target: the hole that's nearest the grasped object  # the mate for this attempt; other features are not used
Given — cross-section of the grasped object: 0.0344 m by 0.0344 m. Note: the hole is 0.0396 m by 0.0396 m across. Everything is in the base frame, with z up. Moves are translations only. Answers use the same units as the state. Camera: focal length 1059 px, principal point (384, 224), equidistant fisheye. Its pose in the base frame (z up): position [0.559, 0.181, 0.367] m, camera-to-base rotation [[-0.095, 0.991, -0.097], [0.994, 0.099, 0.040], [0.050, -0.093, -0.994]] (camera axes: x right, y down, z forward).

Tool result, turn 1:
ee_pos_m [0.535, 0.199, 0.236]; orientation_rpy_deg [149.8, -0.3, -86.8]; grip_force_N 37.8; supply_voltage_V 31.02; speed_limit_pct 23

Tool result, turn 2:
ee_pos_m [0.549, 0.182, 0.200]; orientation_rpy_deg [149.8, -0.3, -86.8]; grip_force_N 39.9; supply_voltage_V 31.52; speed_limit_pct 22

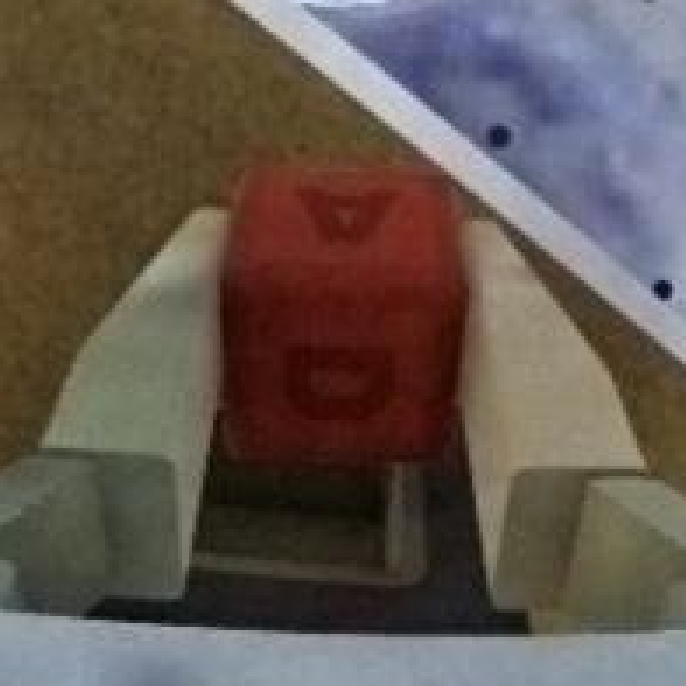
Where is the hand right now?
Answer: [0.549, 0.182, 0.200]
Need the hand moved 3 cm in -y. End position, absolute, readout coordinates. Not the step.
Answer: [0.549, 0.152, 0.200]
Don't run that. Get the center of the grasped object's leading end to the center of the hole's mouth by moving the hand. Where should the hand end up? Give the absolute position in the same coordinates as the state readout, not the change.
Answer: [0.562, 0.173, 0.207]
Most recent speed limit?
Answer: 22%
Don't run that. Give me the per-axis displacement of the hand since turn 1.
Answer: [0.014, -0.017, -0.036]
